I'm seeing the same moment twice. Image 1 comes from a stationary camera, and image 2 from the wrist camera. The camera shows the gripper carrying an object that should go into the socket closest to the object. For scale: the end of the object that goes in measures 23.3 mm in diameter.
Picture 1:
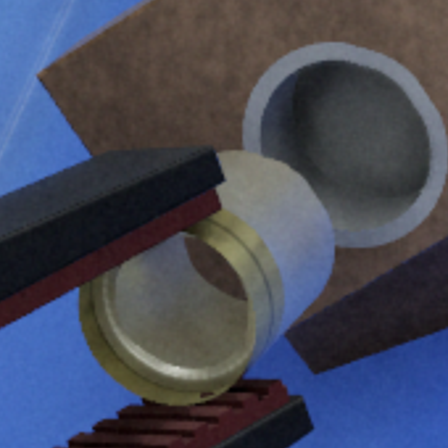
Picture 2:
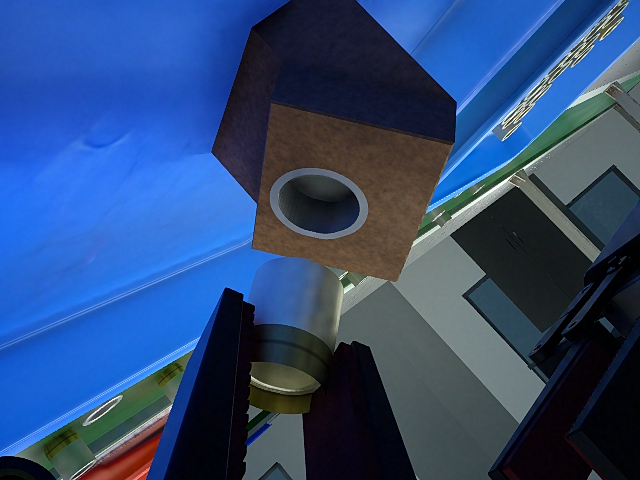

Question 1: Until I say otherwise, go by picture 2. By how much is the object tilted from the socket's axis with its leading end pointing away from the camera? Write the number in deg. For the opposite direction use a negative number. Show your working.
Leading end at (299, 285)
30 mm back along its center line: (275, 389)
If it were straight, that would be at (274, 389)
The difference has a component of 0.0 px nearer to the camera
At about 2.12 px/mm, that's 0.0 / 2.12 = 0.0 mm
Its back end leans asin(0.0 / 30) = 0° that way
Final answer: 0

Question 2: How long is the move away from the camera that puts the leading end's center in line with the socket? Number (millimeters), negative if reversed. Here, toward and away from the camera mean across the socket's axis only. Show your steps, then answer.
Picture 2: leading end at (299, 285), socket at (318, 205)
Picture 1: leading end at (249, 236), socket at (344, 145)
Let g be the gap along the axis, d the offset away from picture 2's camera, and s the offset to the right in picture 2
s ≈ -0.2 mm
In picture 2 it looks 21.1 mm out along the axis: 0.72 g + 0.69 d = 21.1
In picture 1 it looks 16.8 mm out along the axis: 0.44 g - 0.88 d - 0.2 s = 16.8
Solving: g = 32.2 mm, d = -3.0 mm
Final answer: 3.0
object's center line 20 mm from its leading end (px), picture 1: (195, 289)
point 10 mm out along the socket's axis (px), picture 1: (321, 169)
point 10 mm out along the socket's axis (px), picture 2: (312, 230)
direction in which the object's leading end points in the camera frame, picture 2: [0.16, -0.74, 0.65]
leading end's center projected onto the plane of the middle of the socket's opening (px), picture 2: (319, 198)
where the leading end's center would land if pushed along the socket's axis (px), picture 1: (328, 157)
